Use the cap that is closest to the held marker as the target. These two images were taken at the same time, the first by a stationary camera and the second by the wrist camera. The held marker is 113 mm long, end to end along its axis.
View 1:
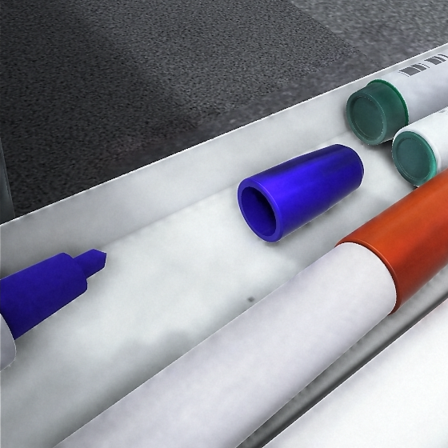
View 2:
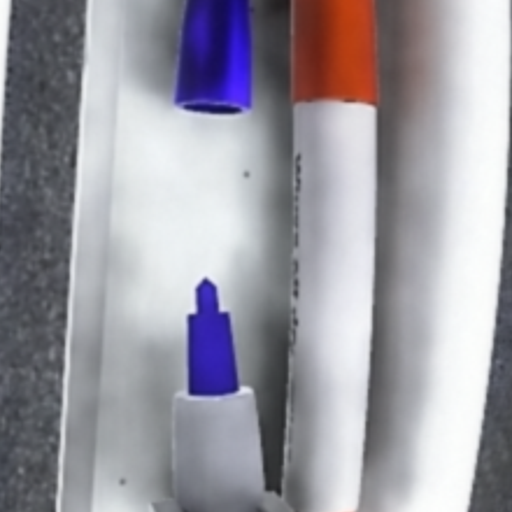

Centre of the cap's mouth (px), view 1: (258, 211)
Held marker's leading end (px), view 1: (106, 253)
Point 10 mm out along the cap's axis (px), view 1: (220, 231)
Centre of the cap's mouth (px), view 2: (212, 108)
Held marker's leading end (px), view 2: (205, 276)
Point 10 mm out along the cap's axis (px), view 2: (209, 158)
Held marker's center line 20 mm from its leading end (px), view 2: (212, 381)
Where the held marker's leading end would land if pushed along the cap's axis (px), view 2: (216, 102)
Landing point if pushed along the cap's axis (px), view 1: (253, 183)

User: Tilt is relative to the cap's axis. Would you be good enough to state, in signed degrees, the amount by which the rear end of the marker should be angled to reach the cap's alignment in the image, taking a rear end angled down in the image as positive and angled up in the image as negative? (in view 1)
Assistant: -4°

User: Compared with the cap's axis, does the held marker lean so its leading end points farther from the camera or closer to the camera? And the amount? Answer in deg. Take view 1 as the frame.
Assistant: 8° farther

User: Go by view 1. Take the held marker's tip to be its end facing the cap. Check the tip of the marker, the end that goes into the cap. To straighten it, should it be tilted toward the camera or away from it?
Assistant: Toward the camera

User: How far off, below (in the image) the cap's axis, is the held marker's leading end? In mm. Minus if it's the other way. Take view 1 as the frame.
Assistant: -6.0

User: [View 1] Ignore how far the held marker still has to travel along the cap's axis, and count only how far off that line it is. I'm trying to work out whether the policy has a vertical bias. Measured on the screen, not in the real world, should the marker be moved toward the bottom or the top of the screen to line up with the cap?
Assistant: Bottom

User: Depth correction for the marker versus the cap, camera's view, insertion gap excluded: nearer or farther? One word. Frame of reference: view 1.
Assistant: farther

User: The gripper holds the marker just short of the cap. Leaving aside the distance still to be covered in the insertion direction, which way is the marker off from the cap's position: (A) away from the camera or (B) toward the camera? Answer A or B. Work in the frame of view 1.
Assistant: B

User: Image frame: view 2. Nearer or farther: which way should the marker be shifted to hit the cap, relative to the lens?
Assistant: Farther

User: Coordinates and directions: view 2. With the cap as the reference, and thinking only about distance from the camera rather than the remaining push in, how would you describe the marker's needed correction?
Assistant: Further from the camera
